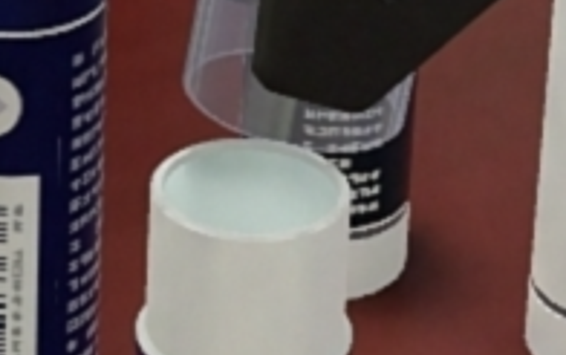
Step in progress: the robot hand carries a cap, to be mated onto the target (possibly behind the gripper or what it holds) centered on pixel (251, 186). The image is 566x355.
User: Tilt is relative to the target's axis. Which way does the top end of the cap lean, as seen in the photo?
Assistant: Right

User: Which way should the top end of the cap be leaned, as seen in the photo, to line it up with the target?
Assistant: Left

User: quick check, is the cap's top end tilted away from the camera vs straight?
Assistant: yes

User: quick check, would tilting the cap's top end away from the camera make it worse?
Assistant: yes

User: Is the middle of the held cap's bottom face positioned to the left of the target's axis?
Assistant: no

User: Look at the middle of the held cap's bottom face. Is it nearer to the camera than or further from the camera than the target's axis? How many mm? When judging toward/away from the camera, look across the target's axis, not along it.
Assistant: further, 1.8 mm

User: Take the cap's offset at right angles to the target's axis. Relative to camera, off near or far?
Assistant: Far

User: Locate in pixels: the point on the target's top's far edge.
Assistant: (254, 136)

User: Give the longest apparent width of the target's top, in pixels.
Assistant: 200 px

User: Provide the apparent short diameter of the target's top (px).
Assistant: 102 px

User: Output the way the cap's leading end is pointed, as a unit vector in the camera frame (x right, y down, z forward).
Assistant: [-0.23, 0.86, 0.45]

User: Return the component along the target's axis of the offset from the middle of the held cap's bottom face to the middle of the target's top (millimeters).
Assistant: 10.5 mm

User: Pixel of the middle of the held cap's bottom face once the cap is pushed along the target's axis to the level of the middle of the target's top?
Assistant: (289, 180)

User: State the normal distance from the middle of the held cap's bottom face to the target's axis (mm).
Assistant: 4.6 mm
